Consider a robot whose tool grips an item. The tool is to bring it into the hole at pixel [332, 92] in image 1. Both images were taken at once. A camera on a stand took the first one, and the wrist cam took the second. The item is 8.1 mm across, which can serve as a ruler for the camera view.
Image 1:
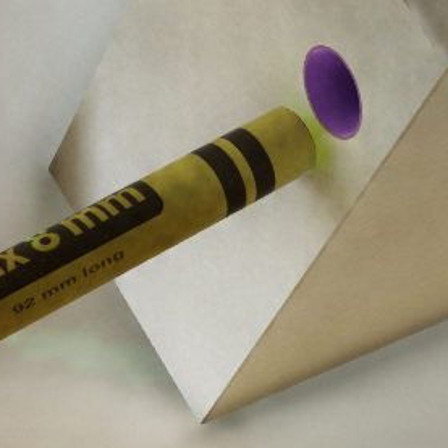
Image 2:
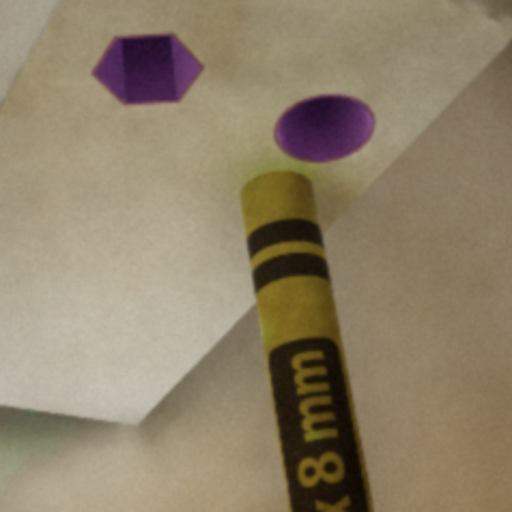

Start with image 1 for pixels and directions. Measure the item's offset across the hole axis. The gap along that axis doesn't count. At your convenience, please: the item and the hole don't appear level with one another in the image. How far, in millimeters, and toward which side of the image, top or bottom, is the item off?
Toward the bottom, 3.3 mm
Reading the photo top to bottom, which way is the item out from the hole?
Toward the bottom
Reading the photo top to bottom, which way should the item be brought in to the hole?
Toward the top
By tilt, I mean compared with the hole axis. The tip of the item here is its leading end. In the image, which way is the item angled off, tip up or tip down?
Tip up
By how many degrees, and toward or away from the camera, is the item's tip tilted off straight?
3 degrees, toward the camera.
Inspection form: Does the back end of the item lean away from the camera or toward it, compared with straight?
The back end leans 3° away from the camera.
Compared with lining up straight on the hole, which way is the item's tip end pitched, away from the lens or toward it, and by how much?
Toward the lens, 3°
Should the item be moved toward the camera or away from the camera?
toward the camera
